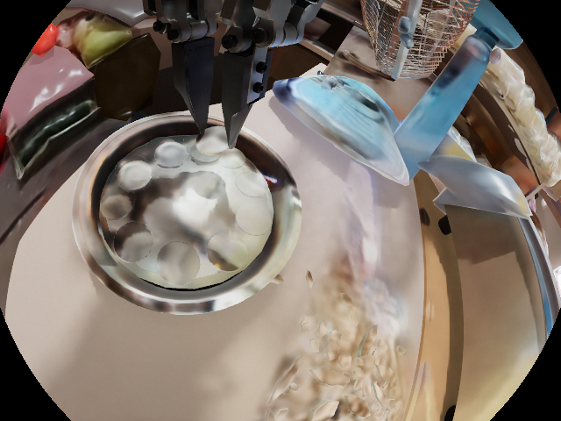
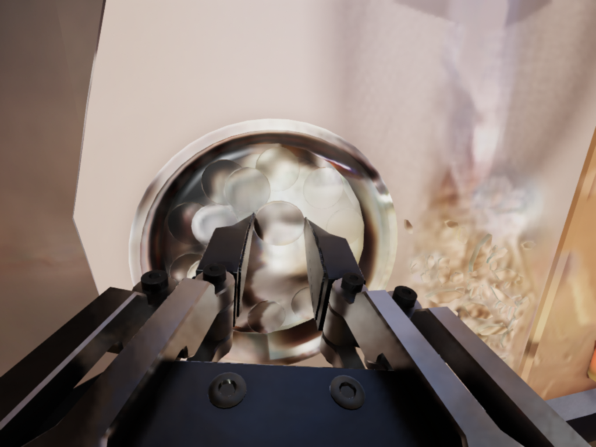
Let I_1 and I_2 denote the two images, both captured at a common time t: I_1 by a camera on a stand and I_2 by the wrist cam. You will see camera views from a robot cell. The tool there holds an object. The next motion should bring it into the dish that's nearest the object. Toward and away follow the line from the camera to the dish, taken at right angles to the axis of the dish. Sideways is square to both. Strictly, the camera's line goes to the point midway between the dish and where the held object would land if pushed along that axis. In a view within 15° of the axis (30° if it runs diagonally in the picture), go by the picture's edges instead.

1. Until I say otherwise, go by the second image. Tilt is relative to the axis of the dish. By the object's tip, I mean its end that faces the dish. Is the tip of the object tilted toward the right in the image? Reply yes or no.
yes

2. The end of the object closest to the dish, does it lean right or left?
It leans right.

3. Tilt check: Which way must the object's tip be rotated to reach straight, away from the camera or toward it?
The tip must be rotated 9° away from the camera.

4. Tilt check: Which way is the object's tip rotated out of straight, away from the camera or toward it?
The tip is rotated 9° toward the camera.

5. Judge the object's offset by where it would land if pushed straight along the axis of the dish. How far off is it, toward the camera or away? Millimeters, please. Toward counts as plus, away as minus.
+24 mm

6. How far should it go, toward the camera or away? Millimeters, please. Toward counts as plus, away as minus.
-24 mm
